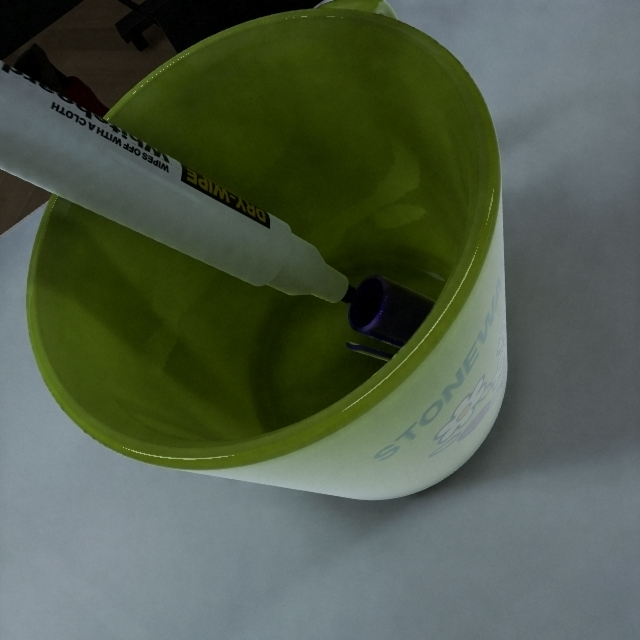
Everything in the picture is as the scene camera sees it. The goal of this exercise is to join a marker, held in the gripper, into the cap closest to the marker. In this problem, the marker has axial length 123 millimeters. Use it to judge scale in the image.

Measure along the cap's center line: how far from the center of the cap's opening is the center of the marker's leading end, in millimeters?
2.4 mm

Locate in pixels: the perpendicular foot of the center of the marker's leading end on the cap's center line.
(358, 299)

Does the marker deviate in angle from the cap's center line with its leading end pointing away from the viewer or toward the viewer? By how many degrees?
8° away

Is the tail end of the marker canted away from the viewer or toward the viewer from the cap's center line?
Toward

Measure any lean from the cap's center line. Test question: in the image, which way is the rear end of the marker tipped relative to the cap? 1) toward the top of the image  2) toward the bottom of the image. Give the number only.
1

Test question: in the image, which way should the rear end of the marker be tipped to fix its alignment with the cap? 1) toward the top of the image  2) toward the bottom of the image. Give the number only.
2

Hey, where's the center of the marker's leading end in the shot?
(358, 299)

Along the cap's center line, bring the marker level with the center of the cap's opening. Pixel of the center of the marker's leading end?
(366, 302)

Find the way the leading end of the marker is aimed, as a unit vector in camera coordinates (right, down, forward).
[0.73, 0.32, 0.61]

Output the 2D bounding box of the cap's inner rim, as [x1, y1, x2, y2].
[349, 278, 383, 327]

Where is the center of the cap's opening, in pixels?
(366, 302)
